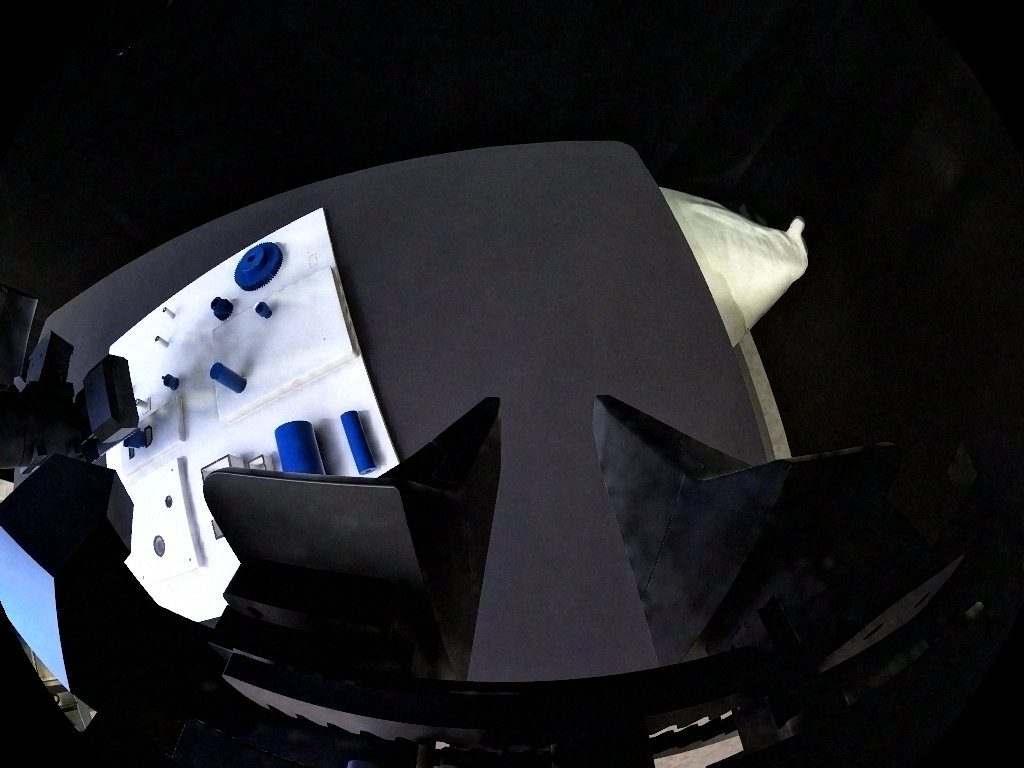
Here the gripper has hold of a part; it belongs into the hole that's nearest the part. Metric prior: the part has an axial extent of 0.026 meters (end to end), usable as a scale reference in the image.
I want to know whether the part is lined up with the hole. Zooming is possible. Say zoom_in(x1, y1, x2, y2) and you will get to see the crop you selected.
zoom_in(80, 390, 180, 490)
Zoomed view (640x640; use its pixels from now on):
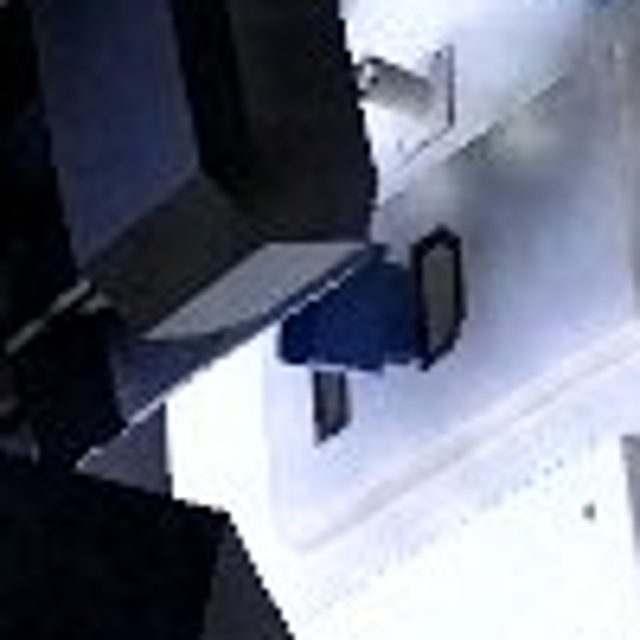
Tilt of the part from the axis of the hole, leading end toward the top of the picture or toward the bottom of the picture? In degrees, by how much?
Up, 6 deg
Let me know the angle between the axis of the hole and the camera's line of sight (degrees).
55 deg
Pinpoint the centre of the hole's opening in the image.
(438, 293)
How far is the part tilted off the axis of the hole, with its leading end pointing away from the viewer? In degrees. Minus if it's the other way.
4
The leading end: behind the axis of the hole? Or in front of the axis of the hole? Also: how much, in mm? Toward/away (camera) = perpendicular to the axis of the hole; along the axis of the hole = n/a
Behind, 2.3 mm
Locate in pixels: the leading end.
(405, 317)
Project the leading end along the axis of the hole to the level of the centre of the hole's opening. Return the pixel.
(424, 323)
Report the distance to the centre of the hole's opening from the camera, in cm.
47.9 cm
